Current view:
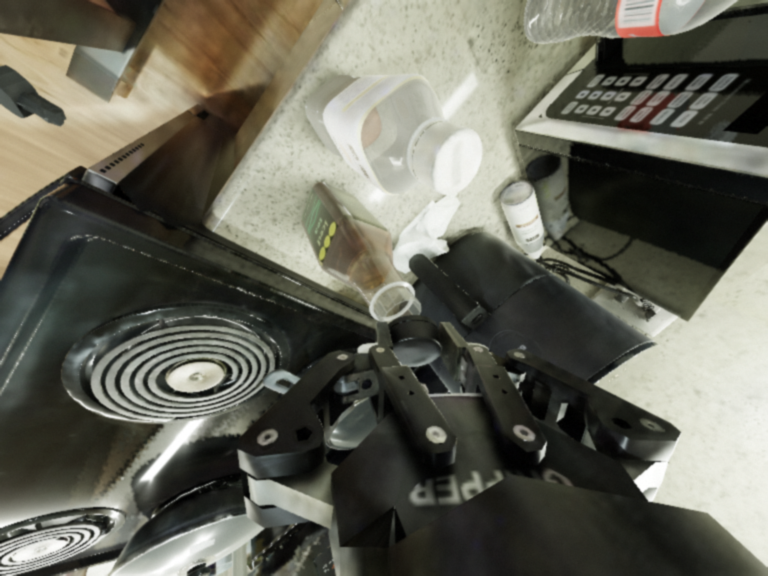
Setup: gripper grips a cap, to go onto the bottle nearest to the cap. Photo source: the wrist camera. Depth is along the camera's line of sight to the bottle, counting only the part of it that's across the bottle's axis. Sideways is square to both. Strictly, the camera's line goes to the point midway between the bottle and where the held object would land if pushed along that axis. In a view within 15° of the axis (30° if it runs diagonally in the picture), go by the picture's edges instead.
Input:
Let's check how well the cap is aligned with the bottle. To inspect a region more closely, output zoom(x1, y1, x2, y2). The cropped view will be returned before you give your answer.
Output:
zoom(360, 270, 460, 370)
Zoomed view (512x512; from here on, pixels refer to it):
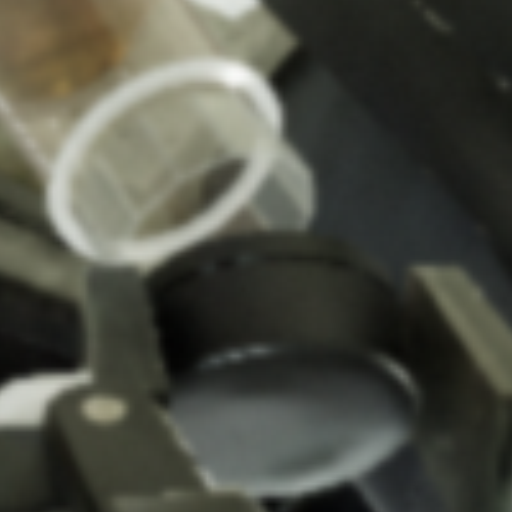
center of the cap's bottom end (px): (258, 314)
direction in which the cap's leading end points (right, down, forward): [-0.05, -0.70, 0.71]
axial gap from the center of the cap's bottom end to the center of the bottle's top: 13.1 mm
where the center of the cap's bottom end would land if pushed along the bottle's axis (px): (214, 250)
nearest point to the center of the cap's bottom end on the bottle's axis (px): (261, 301)

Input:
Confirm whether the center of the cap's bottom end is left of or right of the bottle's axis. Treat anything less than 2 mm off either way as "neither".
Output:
neither

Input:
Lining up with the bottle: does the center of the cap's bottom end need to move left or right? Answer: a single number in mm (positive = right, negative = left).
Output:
1.4

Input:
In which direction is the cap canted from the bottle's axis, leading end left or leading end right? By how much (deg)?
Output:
right, 21 degrees

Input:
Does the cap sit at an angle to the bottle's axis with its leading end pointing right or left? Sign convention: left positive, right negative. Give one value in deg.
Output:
-21

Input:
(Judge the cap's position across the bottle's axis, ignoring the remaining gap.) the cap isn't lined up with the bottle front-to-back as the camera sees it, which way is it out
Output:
back, away from the camera

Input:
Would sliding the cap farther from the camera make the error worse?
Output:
Yes
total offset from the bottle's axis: 2.5 mm
